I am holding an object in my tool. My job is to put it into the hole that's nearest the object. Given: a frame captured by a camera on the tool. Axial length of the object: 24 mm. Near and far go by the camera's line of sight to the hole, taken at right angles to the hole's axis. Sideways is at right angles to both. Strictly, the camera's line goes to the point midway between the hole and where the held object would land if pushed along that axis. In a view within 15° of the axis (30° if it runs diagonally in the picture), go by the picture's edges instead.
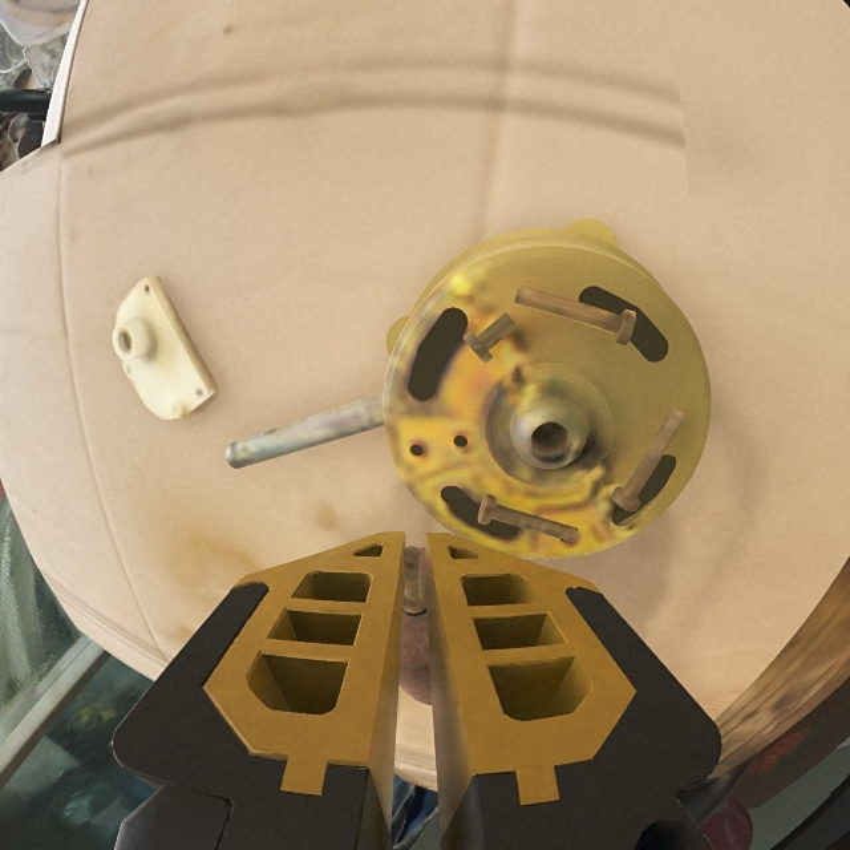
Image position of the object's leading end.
[414, 602]
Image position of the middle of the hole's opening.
[416, 602]
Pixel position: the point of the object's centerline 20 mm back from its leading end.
[411, 562]
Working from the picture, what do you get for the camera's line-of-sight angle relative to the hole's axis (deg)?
33.8°
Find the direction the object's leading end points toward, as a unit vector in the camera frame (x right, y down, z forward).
[0.00, 0.75, 0.66]
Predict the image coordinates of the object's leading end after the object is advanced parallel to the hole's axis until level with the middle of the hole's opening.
[419, 611]
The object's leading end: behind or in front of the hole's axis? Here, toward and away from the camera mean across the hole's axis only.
In front
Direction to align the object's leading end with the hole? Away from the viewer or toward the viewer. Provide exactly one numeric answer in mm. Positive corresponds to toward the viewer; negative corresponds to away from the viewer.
-2.7
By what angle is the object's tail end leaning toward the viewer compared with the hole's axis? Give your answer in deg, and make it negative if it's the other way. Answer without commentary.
10.5
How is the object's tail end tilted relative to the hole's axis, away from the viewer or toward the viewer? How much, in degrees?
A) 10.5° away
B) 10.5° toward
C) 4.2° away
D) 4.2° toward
B
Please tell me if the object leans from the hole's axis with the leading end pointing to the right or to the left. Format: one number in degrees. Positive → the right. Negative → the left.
-11.0
